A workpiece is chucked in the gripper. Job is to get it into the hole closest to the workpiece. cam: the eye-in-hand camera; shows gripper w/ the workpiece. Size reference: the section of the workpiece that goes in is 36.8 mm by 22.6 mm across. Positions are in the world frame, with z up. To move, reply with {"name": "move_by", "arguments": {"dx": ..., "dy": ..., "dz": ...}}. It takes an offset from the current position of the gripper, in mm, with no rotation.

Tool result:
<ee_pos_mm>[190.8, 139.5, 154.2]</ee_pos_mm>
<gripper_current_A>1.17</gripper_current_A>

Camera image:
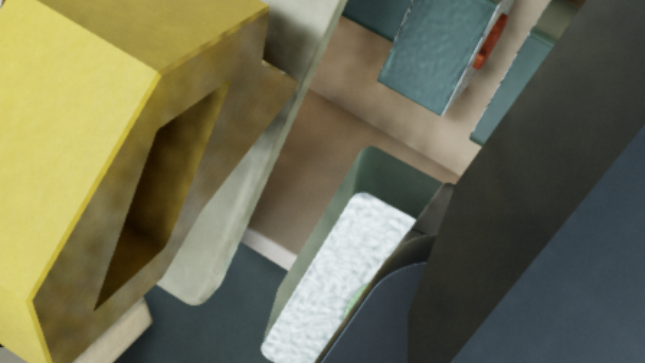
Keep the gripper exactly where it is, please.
{"name": "move_by", "arguments": {"dx": 0.0, "dy": 0.0, "dz": 0.0}}
